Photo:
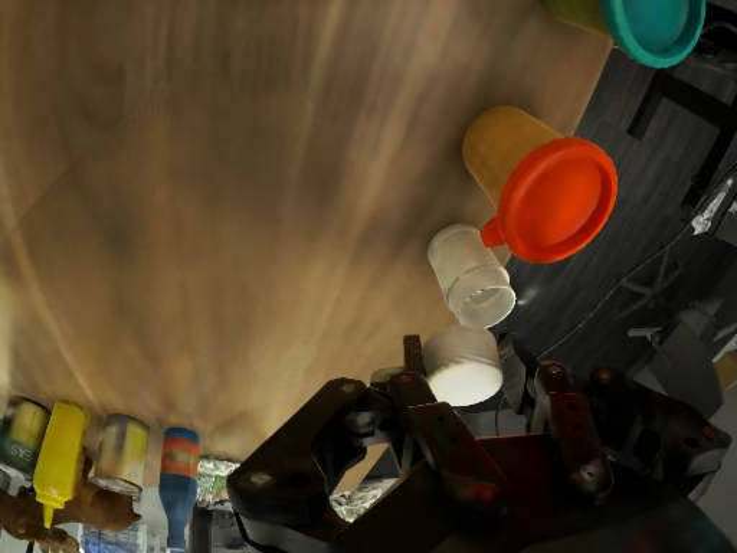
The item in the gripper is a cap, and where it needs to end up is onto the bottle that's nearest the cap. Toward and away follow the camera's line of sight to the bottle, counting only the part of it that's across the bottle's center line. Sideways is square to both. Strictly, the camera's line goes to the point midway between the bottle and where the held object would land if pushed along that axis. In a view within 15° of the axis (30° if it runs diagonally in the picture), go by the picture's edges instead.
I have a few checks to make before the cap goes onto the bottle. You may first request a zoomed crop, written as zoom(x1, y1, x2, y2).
zoom(340, 200, 580, 440)
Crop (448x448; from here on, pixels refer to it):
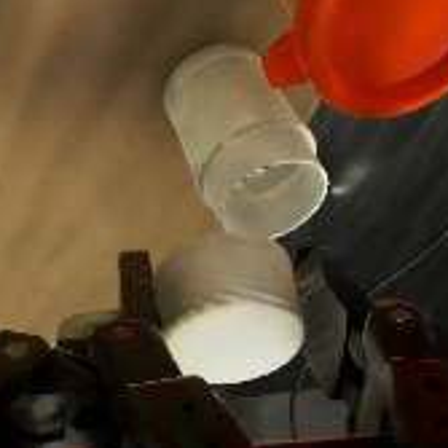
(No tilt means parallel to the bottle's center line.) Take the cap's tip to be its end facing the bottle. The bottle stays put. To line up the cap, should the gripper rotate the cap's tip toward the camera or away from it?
Rotate the tip 7° toward the camera.
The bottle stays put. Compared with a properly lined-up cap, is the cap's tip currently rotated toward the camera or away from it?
The tip is rotated 7° away from the camera.
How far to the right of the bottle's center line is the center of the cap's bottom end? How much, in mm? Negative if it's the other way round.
-19.0
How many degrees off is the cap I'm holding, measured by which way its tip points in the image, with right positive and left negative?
9°
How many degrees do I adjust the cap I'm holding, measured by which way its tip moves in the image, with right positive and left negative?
-9°
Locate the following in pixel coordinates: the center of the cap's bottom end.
[222, 278]
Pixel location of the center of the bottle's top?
[275, 203]
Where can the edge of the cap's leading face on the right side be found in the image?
[290, 256]
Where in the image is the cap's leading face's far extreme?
[239, 314]
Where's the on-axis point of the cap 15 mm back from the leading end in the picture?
[230, 331]
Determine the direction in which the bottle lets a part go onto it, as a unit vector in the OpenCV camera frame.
[-0.16, -0.67, 0.73]
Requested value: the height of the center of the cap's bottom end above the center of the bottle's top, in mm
15.5
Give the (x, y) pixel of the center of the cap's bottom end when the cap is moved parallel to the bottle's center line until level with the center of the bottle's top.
[203, 228]
